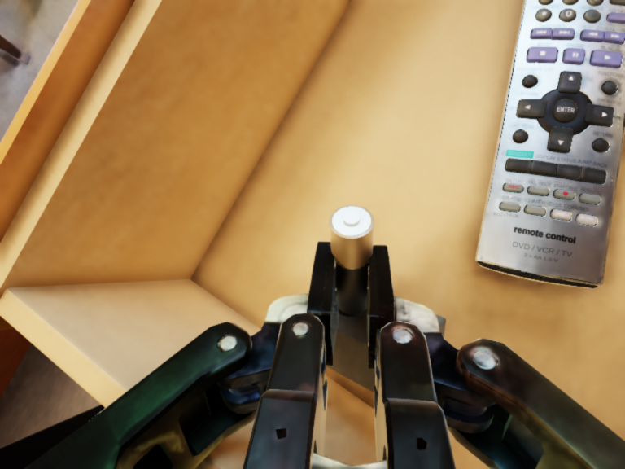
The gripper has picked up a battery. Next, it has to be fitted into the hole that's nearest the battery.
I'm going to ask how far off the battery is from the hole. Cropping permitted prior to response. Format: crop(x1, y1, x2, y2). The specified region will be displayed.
crop(240, 180, 440, 380)
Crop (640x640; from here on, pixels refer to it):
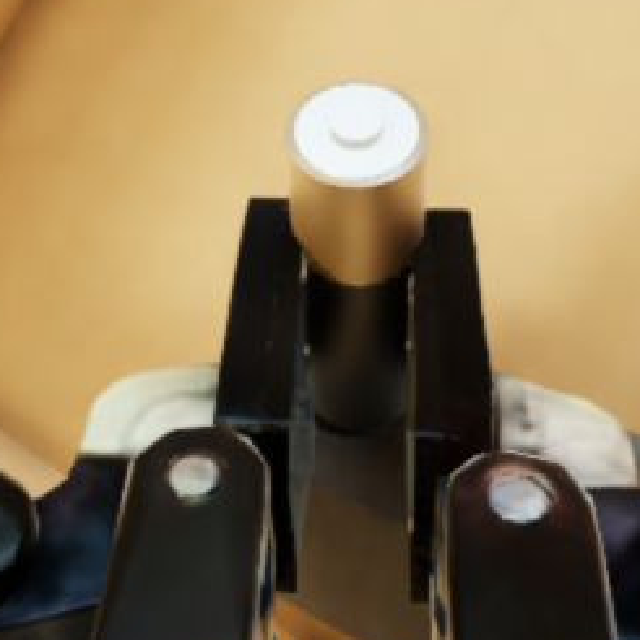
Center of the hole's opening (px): (357, 398)
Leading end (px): (359, 381)
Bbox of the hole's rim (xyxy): [297, 362, 417, 437]
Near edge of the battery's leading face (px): (360, 432)
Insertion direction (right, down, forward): [0.07, 0.89, 0.46]
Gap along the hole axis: 3 mm
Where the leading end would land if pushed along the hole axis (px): (359, 399)
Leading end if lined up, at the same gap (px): (356, 380)

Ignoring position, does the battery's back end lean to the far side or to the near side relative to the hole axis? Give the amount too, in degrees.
Near side, 23°

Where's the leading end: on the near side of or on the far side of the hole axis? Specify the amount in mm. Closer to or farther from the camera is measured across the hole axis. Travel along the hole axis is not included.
0 mm
